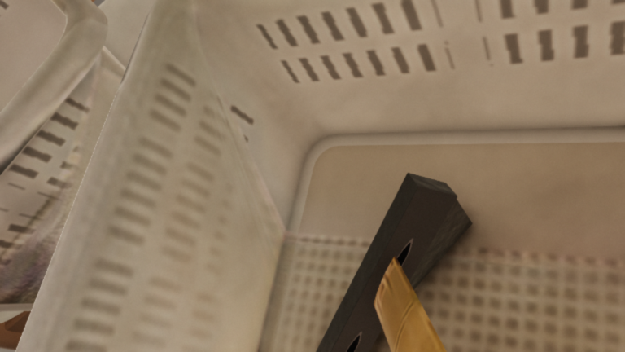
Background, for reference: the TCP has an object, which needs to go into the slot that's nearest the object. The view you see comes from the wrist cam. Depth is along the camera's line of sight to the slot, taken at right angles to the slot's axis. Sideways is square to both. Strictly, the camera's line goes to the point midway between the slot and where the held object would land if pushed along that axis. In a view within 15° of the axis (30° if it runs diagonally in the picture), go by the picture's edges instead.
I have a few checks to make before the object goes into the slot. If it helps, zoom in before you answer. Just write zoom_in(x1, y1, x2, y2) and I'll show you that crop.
zoom_in(280, 162, 470, 352)
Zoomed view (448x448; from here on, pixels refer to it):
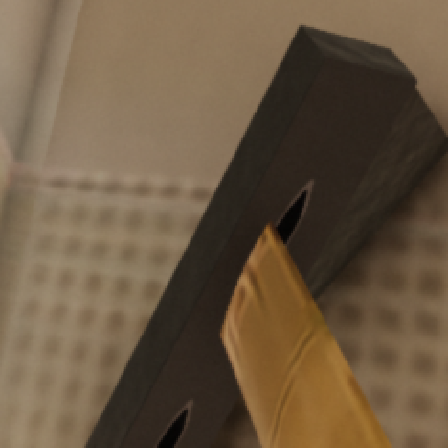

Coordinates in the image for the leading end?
(245, 278)

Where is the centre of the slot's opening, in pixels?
(278, 241)

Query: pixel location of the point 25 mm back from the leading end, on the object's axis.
(270, 336)

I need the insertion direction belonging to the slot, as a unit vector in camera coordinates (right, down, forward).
[-0.21, -0.48, 0.85]

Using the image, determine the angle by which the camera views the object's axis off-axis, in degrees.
33

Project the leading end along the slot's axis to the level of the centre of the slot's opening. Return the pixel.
(217, 223)

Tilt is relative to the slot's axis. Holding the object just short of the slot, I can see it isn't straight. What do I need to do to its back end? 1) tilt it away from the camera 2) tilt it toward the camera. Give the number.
1

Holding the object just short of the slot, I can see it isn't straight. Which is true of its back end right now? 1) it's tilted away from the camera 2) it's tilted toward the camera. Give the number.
2

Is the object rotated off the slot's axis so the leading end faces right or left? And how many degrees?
1 degree right

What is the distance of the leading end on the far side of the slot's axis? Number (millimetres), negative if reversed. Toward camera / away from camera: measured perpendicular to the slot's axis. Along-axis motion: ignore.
-15.3

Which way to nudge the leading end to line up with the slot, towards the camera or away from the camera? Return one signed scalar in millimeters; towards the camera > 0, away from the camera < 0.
-15.3
